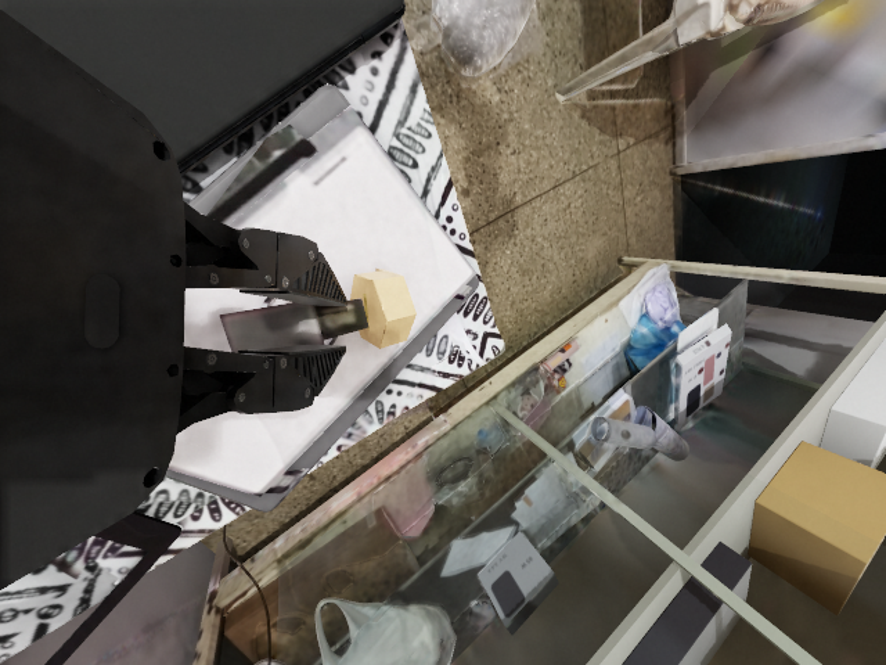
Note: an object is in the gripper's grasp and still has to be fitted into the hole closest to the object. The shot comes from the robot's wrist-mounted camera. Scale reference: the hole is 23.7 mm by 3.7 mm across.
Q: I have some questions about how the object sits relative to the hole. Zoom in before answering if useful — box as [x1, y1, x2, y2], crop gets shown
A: [240, 230, 430, 420]
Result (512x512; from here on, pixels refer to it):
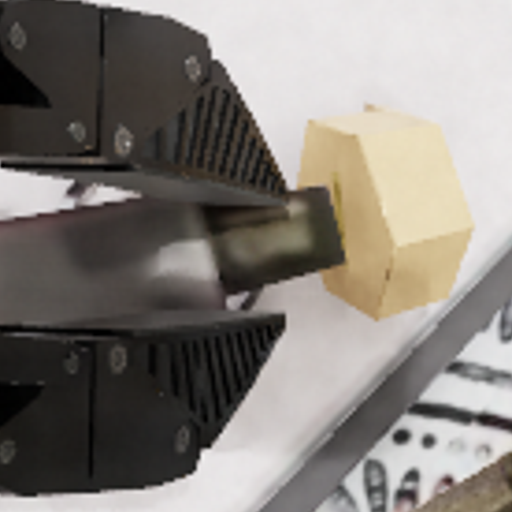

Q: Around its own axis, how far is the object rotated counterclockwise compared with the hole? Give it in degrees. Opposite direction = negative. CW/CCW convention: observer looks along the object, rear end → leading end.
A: 11

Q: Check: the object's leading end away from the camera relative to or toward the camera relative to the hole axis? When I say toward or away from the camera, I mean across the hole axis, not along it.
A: toward

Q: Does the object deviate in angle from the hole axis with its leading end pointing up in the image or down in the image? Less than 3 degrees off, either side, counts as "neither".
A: neither
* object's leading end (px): (337,223)
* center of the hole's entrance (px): (340,220)
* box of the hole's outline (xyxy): [333, 180, 346, 259]
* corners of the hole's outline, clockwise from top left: (333,180), (339,182), (346,259), (340,256)
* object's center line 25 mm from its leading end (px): (250,243)
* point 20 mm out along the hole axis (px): (275,234)
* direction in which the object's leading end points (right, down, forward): [0.75, -0.25, 0.61]
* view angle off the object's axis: 65 degrees
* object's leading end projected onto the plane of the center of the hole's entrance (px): (364,217)
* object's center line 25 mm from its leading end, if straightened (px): (249,243)
